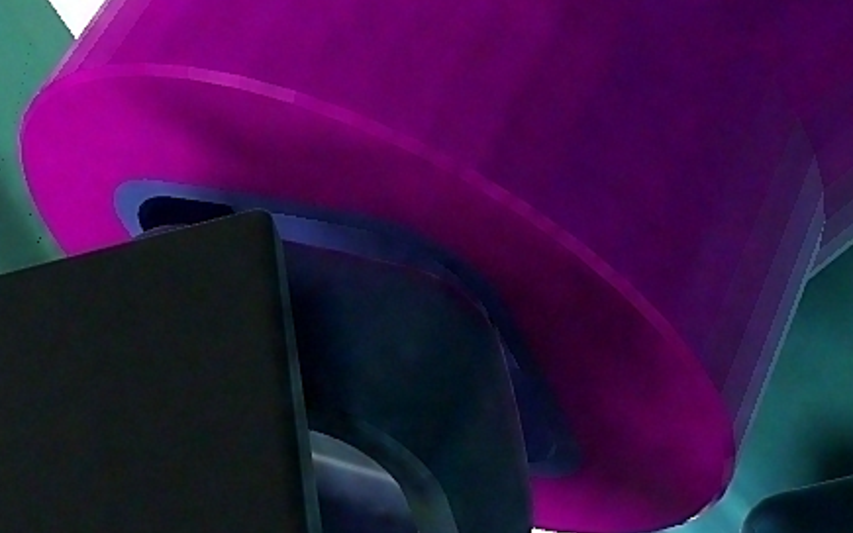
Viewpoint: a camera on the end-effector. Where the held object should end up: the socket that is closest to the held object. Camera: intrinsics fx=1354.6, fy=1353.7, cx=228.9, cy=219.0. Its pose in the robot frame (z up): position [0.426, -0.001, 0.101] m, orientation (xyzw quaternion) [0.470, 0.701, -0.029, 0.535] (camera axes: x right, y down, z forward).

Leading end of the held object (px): (349, 350)
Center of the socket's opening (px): (343, 333)
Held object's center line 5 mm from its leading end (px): (321, 400)
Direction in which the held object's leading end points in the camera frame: [0.46, -0.70, 0.55]
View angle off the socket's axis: 67 degrees
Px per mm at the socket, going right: 11.9
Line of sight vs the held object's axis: 59 degrees
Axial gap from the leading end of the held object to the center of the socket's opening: 4.9 mm
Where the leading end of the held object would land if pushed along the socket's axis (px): (376, 299)

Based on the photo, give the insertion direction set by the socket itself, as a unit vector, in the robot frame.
[-0.23, -0.36, -0.90]

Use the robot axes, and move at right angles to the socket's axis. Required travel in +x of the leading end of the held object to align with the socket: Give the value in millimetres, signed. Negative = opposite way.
8.5

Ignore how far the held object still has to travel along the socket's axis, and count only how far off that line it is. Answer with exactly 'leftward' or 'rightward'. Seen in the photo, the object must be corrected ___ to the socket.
leftward

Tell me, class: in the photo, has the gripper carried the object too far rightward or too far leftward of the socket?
It has carried it too far rightward.

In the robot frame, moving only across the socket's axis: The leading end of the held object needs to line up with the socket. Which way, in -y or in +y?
-y

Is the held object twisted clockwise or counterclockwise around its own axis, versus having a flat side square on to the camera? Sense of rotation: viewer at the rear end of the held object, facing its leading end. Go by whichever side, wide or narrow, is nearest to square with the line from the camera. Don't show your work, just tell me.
Counterclockwise

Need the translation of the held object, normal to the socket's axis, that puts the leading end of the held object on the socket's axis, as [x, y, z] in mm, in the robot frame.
[8.5, -3.9, -0.6]

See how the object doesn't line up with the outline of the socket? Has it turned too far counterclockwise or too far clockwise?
clockwise

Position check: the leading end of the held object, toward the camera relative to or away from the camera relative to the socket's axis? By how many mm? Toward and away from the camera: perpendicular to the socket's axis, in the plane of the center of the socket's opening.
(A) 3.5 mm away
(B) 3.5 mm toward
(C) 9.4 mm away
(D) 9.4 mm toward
D

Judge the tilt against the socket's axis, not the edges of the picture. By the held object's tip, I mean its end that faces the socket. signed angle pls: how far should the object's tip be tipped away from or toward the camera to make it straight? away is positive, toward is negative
-9°

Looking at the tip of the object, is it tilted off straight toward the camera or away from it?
Away
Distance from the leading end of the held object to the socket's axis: 9.4 mm
